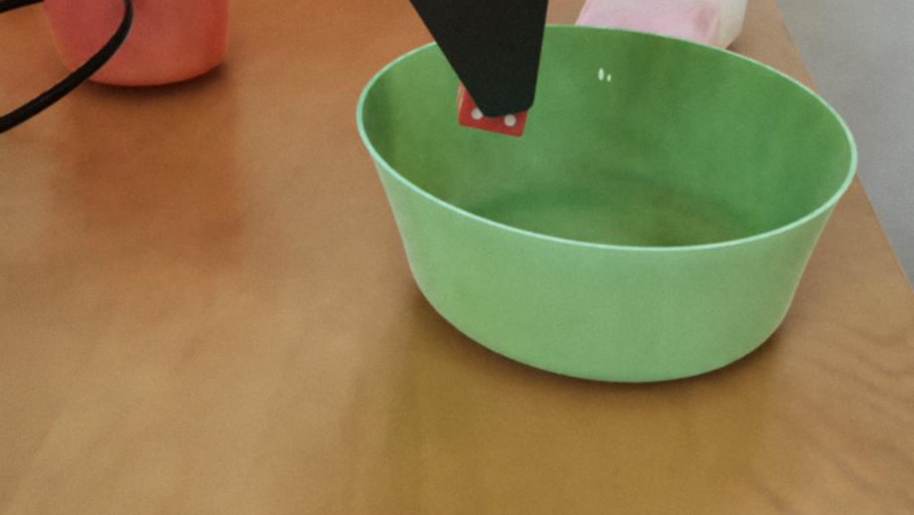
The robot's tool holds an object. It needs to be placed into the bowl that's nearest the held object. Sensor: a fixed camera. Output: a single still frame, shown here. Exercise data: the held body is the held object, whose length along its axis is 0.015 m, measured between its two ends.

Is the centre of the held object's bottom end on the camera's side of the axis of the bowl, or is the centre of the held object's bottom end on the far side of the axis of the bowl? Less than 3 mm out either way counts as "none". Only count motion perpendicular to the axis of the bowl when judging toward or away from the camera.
Camera's side
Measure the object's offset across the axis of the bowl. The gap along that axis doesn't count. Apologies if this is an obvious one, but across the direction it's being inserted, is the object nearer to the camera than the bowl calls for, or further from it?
nearer
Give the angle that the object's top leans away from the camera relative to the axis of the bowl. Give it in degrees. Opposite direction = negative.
4.6
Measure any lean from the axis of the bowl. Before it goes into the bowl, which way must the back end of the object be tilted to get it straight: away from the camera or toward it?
The back end must be tilted 4.6° toward the camera.
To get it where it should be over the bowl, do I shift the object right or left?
right
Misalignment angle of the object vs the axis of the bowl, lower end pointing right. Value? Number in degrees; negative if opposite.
-10.4
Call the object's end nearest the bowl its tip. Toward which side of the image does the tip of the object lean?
Left
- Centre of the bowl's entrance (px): [604, 117]
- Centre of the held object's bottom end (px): [487, 119]
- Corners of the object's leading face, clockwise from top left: [455, 100], [516, 112], [521, 138], [457, 125]
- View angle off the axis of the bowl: 64.8 deg
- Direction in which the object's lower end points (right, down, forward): [-0.24, 0.86, 0.46]
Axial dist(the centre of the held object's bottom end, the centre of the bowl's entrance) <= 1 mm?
No
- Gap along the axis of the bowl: 8 mm
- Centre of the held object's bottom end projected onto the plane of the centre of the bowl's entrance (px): [486, 150]
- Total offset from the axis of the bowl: 35 mm
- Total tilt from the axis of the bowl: 11.4 deg
